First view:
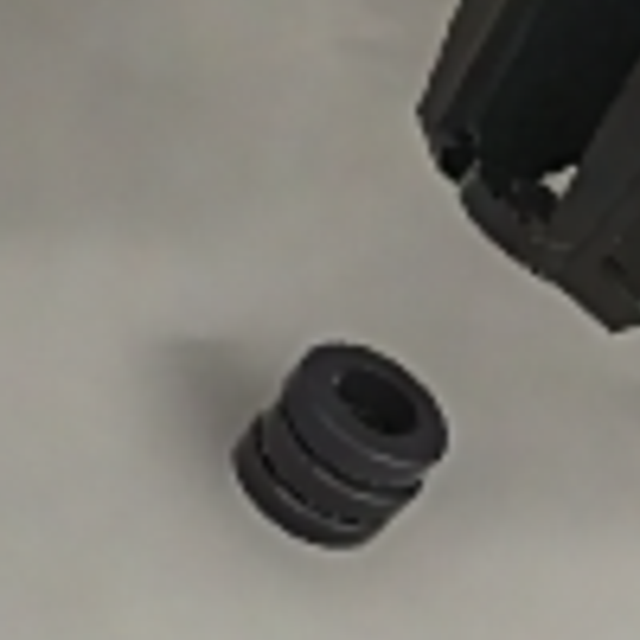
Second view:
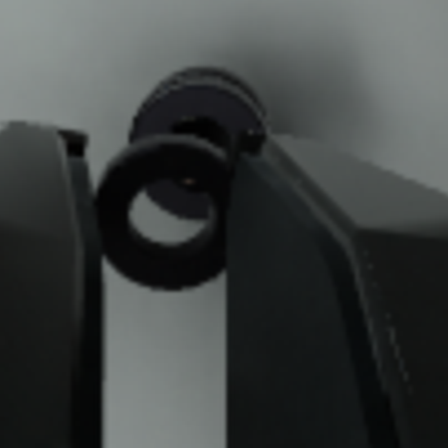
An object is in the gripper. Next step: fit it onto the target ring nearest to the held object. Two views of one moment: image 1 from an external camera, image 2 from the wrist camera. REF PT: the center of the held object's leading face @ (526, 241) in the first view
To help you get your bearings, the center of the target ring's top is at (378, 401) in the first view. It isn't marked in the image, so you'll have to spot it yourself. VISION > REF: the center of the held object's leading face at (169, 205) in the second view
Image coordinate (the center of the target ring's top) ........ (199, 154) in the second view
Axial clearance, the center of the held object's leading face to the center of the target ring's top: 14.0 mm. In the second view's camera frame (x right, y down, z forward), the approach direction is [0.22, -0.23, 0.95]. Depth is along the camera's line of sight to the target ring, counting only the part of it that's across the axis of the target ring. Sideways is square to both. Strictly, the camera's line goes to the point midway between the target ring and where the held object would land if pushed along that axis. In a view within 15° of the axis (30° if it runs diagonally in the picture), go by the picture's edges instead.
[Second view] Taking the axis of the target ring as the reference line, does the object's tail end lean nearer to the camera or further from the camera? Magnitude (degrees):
further, 3°
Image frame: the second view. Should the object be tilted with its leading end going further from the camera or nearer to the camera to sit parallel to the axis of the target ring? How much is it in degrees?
further, 3°
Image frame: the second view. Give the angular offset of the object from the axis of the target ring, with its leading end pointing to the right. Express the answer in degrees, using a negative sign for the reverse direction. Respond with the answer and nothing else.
-12
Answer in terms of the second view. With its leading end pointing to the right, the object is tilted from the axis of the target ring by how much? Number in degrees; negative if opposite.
-12
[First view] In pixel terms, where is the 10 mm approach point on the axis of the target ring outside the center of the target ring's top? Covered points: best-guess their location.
(485, 286)
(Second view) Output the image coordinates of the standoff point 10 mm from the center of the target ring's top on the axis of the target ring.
(182, 193)
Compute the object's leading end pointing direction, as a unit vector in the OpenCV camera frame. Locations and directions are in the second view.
[0.05, -0.35, 0.94]
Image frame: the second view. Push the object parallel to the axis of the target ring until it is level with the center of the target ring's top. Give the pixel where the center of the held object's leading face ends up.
(195, 151)
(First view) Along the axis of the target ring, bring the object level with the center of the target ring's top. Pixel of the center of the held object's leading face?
(376, 403)
